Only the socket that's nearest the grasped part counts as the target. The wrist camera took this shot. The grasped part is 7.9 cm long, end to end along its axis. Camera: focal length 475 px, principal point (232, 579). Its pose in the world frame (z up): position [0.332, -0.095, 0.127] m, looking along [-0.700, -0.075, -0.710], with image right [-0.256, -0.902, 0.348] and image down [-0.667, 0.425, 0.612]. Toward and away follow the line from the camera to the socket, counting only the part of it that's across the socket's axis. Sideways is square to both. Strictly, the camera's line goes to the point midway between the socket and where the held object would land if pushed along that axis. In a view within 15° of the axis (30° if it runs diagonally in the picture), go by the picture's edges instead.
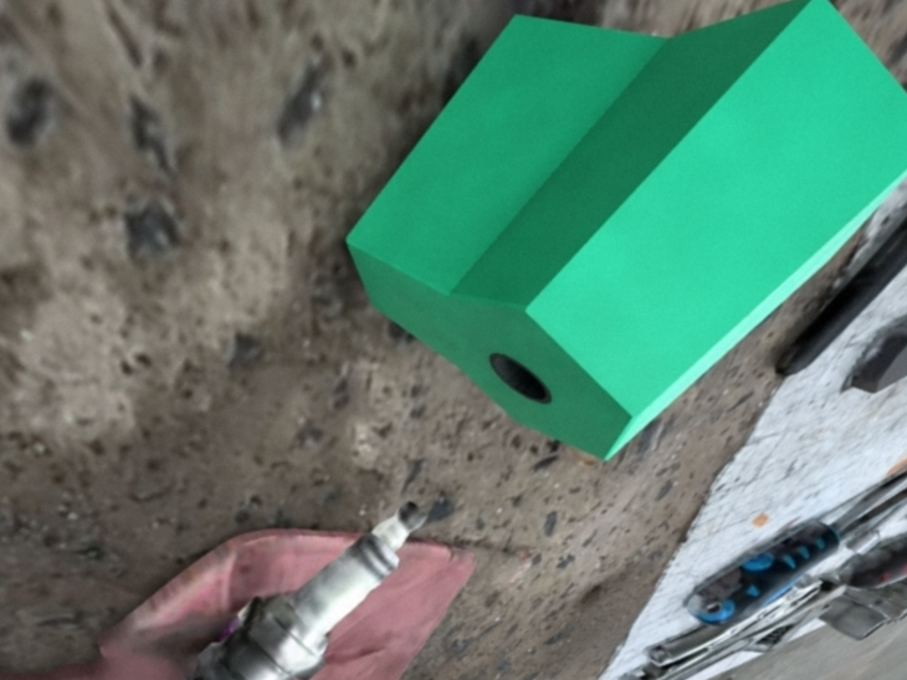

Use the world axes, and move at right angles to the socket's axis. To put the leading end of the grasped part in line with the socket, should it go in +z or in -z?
-z
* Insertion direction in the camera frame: [0.63, -0.71, -0.30]
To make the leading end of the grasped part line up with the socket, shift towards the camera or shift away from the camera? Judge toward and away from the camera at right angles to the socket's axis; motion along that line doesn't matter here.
Away
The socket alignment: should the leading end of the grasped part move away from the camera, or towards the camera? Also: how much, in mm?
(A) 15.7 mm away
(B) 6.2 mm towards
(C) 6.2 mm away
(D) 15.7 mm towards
C
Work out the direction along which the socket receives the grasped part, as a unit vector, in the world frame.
[0.53, -0.85, 0.00]
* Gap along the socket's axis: 33.4 mm
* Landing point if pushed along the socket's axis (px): (542, 382)
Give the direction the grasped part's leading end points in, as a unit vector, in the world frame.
[0.39, -0.92, -0.11]
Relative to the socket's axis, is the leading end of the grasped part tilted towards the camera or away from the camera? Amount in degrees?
11 degrees away
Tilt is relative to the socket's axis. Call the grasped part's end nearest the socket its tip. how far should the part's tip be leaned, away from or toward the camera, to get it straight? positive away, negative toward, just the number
-11°
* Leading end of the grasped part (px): (417, 508)
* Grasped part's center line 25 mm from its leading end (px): (336, 589)
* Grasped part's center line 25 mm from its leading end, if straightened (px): (338, 588)
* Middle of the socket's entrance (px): (519, 378)
